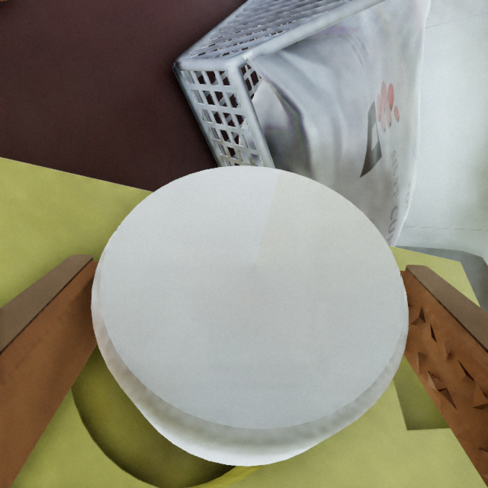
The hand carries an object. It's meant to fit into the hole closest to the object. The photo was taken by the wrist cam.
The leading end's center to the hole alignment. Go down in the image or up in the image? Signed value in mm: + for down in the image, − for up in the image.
+2
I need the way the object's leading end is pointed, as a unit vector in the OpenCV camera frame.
[-0.07, 0.60, 0.79]
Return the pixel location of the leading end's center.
x=244, y=323
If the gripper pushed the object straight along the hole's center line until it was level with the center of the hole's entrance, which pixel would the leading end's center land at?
x=223, y=340
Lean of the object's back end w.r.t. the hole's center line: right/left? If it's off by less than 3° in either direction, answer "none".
left
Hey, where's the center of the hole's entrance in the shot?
x=203, y=343
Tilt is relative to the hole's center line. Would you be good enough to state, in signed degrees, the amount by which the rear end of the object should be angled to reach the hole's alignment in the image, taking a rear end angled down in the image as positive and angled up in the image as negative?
+4°
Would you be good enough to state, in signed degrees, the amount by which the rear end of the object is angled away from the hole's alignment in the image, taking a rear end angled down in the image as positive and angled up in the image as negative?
-4°
